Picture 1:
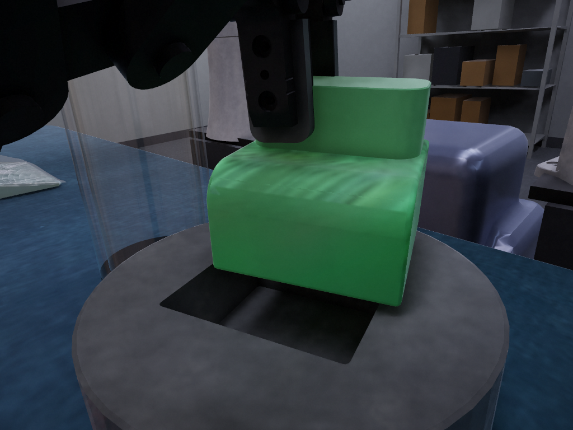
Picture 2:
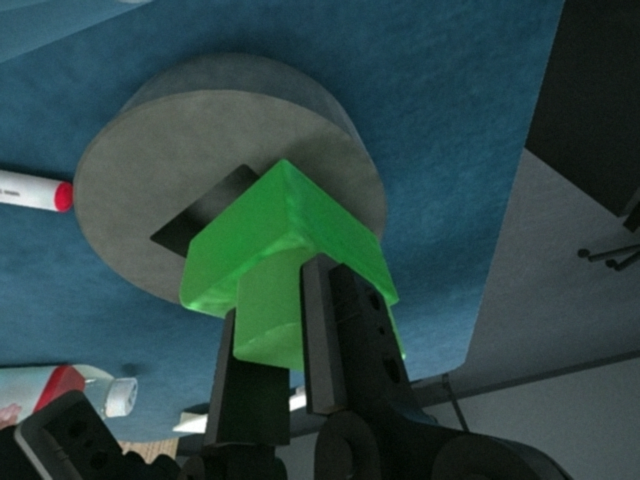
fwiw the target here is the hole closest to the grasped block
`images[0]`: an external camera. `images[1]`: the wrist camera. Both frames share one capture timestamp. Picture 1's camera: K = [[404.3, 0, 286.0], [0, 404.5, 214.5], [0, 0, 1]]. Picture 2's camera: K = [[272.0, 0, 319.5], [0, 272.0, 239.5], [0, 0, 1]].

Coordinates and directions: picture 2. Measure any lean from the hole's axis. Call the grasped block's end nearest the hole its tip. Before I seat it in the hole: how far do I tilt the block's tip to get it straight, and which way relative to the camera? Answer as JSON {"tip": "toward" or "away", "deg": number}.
{"tip": "away", "deg": 3.2}
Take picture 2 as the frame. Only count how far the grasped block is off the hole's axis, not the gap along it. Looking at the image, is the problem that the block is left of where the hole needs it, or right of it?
It's right of it.
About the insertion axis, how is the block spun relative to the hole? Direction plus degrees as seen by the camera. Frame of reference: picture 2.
CCW 5.9°
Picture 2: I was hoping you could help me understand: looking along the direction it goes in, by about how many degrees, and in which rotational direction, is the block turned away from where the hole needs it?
5.9° counterclockwise
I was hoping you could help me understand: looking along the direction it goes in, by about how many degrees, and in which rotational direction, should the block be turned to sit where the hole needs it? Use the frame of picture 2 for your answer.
5.9° clockwise
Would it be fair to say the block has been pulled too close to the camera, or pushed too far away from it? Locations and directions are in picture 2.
pulled
